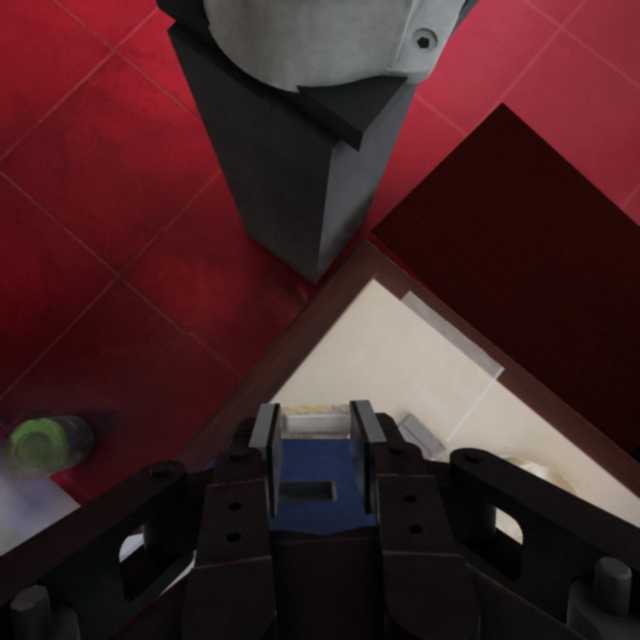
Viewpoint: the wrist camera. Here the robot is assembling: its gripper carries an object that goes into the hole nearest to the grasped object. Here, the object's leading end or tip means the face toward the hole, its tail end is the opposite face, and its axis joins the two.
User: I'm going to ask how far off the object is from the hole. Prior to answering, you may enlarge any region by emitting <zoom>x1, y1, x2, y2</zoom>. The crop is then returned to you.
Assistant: <zoom>210, 360, 400, 550</zoom>
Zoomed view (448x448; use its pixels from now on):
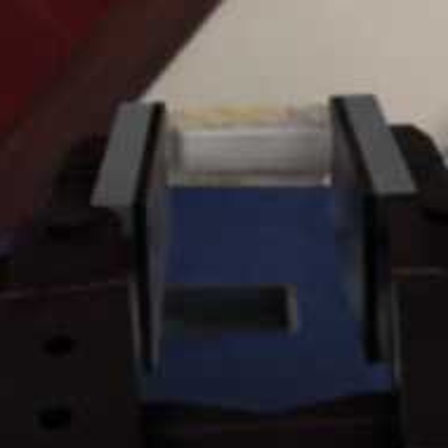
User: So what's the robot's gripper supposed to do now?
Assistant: Swing the object's tail end 2.2 degrees away from the camera, pivoting on its leading end. Shift the object 7.8 mm left and 8.5 mm away from the camera. Then slide it straight in.
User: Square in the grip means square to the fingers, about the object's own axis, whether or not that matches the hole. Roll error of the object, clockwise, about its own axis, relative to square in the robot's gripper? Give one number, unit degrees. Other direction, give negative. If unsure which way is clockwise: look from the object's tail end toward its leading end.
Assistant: -1.6
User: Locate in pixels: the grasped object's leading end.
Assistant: [246, 177]
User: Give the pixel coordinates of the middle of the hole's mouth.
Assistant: [201, 309]
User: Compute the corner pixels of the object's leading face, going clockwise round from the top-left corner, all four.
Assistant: [167, 168], [322, 162], [327, 187], [167, 194]
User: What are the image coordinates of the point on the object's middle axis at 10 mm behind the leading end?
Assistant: [246, 125]
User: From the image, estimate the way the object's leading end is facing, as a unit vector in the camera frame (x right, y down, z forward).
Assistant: [0.00, 0.91, 0.41]
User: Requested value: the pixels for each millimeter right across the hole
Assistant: 5.7
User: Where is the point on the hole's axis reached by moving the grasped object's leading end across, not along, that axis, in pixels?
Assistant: [197, 146]
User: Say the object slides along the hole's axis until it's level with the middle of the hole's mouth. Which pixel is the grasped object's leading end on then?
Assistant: [246, 345]
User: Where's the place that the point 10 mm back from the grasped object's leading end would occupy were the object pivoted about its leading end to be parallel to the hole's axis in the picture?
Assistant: [246, 123]
